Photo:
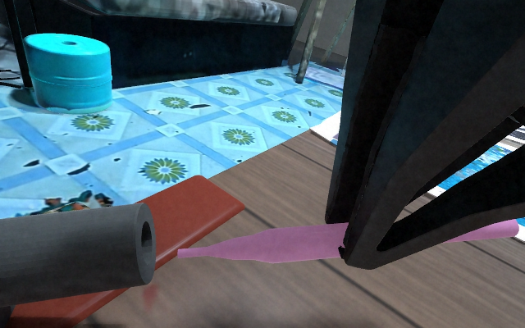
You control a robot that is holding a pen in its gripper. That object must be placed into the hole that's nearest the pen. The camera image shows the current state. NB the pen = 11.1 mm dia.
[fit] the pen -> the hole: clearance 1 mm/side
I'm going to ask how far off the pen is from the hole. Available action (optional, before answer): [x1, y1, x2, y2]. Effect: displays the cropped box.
[90, 98, 320, 328]
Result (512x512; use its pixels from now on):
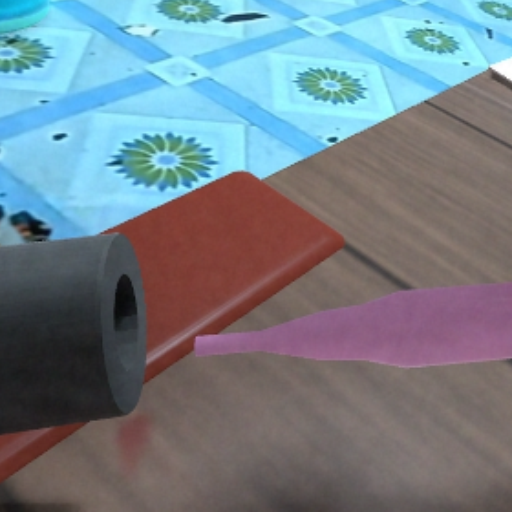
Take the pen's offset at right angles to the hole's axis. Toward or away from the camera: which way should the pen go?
Toward the camera
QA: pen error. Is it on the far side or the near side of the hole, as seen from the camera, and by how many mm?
Far side, 2 mm
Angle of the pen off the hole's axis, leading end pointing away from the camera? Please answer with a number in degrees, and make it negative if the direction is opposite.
1
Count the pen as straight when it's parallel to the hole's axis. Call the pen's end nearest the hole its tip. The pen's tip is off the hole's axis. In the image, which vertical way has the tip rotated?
Up
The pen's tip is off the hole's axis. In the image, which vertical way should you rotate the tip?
Down
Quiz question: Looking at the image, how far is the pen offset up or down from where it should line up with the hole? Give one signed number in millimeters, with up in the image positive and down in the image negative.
-5 mm
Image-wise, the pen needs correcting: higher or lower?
Higher
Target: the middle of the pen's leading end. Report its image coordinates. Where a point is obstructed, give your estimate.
(196, 346)
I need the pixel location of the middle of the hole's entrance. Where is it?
(126, 321)
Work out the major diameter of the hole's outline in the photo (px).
95
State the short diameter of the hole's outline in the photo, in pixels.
24
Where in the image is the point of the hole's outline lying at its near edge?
(113, 321)
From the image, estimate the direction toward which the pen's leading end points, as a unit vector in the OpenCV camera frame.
[-0.99, 0.05, -0.11]
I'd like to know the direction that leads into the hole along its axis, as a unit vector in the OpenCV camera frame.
[-0.98, 0.10, -0.15]
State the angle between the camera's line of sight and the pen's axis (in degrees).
80
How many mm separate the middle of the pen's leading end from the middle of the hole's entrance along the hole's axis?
9 mm
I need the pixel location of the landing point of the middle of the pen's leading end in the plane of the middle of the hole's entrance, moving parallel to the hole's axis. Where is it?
(132, 355)
